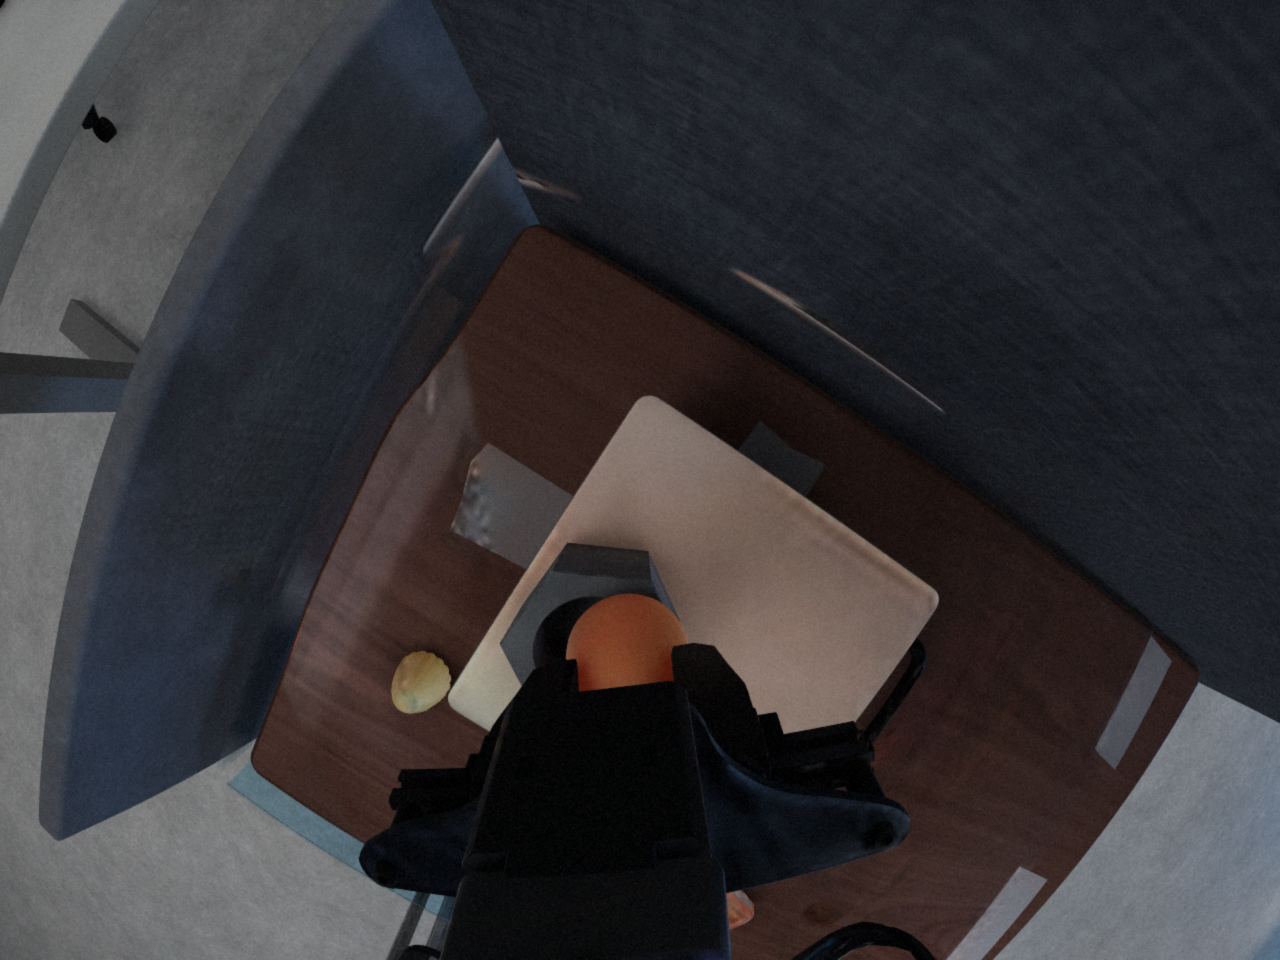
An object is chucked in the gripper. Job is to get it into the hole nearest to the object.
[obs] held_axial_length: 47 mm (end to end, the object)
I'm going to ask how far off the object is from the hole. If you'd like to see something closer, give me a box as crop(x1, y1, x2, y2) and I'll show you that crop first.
crop(440, 490, 800, 850)
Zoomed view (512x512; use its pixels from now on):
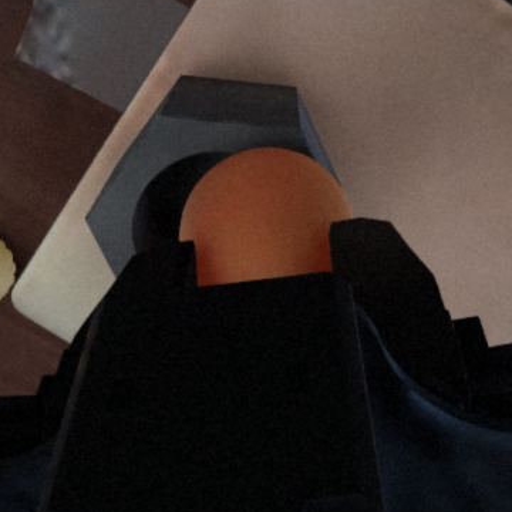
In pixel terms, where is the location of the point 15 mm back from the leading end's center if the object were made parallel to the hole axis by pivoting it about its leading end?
(268, 255)
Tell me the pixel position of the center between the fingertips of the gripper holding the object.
(266, 276)
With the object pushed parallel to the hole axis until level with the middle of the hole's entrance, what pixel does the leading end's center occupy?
(269, 227)
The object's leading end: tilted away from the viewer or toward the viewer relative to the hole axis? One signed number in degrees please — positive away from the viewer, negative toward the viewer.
0.1
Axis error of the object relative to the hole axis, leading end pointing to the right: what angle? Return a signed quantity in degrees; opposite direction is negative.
-0.1
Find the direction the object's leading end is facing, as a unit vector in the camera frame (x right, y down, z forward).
[-0.01, -0.09, 1.00]
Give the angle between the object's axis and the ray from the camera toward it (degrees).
20.3°
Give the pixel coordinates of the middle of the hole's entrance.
(219, 235)
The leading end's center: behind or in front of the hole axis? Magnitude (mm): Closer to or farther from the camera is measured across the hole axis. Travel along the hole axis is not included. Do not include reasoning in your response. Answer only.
In front, 3.1 mm
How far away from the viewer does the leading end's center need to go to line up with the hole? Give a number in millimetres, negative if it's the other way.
3.1
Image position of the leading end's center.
(269, 229)
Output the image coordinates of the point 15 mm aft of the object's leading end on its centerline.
(268, 255)
